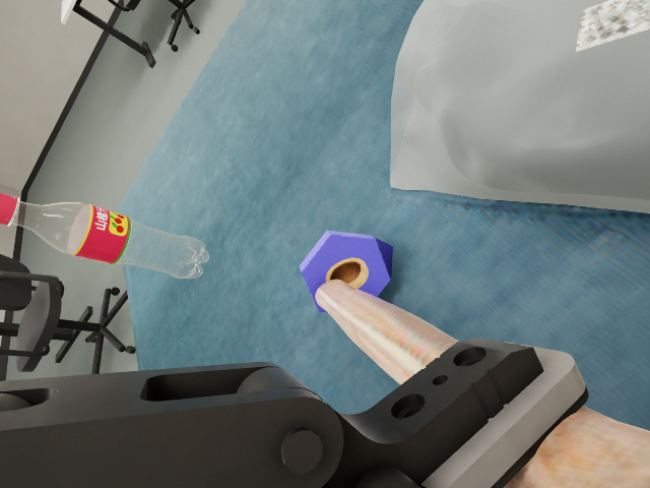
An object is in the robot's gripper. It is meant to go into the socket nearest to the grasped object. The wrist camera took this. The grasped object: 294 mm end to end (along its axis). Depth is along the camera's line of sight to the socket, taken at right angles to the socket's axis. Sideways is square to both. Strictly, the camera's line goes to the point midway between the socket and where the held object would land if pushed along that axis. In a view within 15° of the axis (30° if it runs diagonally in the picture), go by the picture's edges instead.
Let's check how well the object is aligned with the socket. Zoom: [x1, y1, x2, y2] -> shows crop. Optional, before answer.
[230, 210, 410, 390]
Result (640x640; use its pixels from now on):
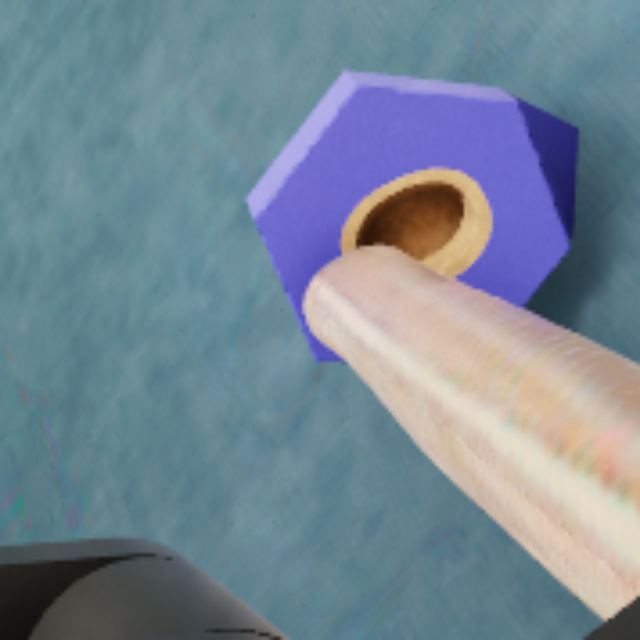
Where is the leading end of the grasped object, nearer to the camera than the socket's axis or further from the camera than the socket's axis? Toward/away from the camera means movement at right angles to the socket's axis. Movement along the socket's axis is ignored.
Further
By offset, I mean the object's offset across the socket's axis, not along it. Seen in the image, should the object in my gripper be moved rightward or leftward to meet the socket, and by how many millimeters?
Rightward, 18.1 mm
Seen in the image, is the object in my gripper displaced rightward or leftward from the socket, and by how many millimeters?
Leftward, 18.1 mm
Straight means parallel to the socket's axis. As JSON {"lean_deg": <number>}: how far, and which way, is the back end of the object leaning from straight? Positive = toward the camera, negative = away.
{"lean_deg": 12.0}
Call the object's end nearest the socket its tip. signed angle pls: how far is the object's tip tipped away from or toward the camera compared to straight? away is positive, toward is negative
+12.0°
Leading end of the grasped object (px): [361, 296]
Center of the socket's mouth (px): [416, 233]
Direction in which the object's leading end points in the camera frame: [-0.16, 0.00, 0.99]
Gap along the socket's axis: 4.1 mm
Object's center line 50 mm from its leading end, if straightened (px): [411, 391]
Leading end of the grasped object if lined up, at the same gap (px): [421, 239]
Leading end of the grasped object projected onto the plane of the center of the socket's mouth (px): [358, 289]
